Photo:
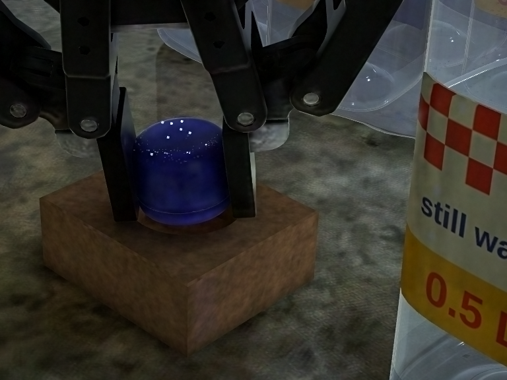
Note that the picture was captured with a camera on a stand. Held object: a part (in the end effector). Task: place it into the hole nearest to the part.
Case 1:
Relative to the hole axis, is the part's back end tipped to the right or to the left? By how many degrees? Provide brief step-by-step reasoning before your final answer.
Lower end at (186, 201)
20 mm back along its center line: (180, 145)
If it were straight, that would be at (187, 144)
The difference has a component of 6.4 px to the left
At about 3.34 px/mm, that's 6.4 / 3.34 = 1.9 mm
Its back end leans asin(1.9 / 20) = 5° that way, so its lower end points to the right
=> Left, 5°
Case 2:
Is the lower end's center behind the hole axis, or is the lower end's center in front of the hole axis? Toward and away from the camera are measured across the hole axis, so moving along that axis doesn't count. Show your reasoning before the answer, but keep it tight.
Lower end at (186, 201), hole at (185, 203)
Gap along the axis ≈ 4.8 mm
Pushed straight in, it lands at (186, 214)
Its miss has a component of 11.3 px toward the viewer
Scale that way ≈ 1.67 px/mm
Offset = 11.3 / 1.67 = 6.8 mm
=> In front
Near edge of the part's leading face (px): (186, 227)
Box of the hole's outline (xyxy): [127, 175, 243, 234]
